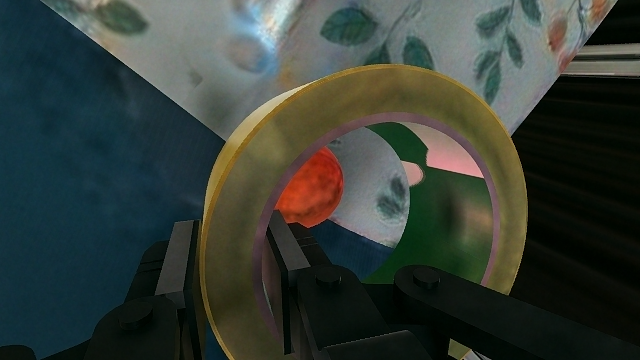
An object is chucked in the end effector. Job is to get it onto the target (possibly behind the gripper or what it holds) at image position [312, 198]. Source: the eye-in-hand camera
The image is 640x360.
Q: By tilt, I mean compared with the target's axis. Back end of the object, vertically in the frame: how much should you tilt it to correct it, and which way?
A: 8.5°, down
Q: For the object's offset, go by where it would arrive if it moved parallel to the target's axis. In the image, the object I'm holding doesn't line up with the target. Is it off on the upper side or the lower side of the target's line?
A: upper
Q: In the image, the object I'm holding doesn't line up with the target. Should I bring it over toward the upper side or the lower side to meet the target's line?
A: lower
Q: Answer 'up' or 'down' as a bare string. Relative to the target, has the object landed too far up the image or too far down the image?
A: up
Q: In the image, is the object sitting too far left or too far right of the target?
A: Right
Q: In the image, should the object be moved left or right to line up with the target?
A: Left
